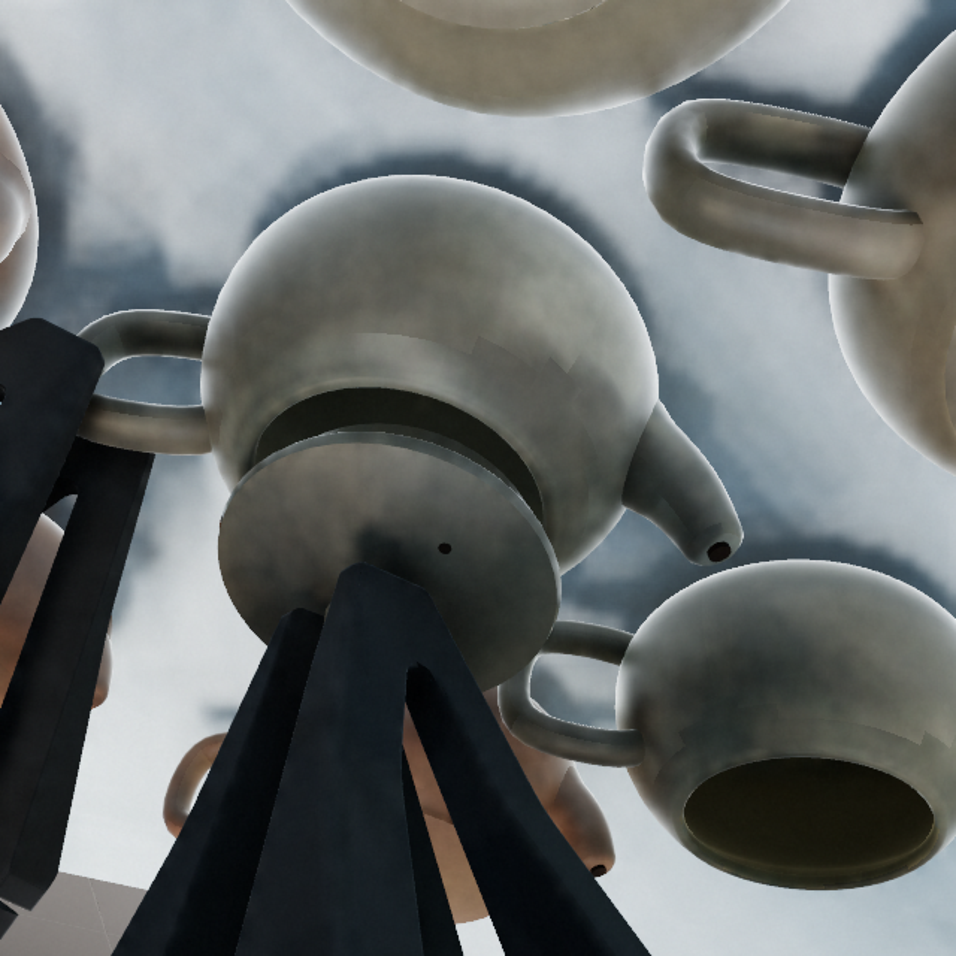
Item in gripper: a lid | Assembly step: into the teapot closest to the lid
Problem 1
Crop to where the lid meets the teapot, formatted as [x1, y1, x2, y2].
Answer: [120, 360, 660, 900]
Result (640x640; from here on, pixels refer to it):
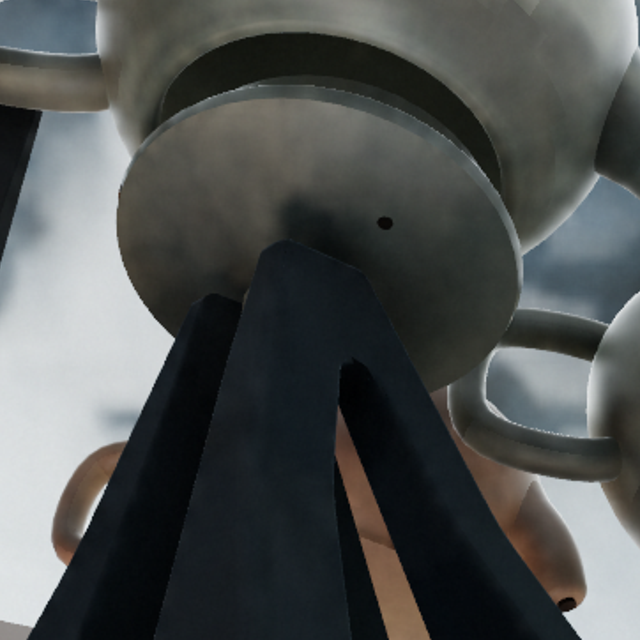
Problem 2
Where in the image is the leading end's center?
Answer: (332, 211)
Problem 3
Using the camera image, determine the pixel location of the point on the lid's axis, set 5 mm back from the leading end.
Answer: (324, 235)
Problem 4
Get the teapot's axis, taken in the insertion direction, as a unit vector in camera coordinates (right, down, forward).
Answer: [0.16, -0.67, 0.72]
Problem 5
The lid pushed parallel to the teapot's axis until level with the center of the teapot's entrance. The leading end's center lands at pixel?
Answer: (336, 195)
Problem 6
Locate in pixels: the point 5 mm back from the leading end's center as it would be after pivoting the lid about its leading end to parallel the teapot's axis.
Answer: (323, 238)
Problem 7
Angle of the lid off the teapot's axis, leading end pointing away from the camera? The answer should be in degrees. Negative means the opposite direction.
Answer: 6
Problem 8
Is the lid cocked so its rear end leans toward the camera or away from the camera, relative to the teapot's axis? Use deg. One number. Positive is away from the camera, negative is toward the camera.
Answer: -6
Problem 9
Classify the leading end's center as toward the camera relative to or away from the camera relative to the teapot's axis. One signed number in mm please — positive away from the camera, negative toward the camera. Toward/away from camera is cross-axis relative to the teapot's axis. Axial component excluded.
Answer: 4
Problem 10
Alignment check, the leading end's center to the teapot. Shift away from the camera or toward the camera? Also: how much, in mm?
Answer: Toward, 4 mm
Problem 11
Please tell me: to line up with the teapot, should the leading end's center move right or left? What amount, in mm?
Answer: Left, 2 mm
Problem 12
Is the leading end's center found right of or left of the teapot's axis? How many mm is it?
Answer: Right, 2 mm
